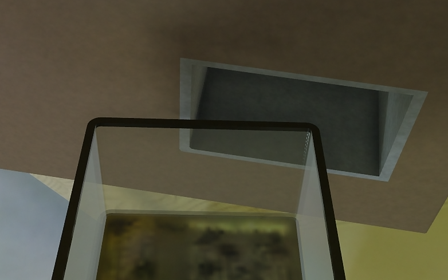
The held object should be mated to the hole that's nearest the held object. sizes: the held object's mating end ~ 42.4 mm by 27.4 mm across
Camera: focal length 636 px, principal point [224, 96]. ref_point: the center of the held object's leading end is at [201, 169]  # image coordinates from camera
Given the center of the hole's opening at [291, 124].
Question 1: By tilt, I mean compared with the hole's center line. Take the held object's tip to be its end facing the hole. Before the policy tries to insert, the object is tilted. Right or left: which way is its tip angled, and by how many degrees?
Left, 8 degrees

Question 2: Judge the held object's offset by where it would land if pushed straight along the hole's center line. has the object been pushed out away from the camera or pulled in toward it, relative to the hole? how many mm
pushed out away from the camera, 1.1 mm

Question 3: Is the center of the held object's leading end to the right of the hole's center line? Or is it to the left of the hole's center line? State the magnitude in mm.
16.6 mm left

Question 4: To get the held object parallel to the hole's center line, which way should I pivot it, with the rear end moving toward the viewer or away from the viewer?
Away

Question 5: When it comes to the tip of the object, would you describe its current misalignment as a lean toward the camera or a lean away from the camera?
Away

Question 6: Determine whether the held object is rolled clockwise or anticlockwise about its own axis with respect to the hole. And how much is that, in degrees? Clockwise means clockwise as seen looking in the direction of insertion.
1 degree anticlockwise

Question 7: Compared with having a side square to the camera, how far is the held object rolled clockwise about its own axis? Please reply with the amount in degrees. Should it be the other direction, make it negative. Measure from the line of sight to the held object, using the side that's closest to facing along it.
0

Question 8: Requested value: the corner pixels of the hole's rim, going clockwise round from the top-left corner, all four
[189, 64], [413, 95], [379, 176], [189, 148]

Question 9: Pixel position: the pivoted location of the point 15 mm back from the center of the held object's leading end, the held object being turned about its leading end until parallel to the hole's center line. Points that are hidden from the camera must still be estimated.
[187, 237]

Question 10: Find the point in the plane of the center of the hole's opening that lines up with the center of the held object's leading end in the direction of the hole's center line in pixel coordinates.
[212, 115]

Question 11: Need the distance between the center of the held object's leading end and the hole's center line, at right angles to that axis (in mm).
16.6
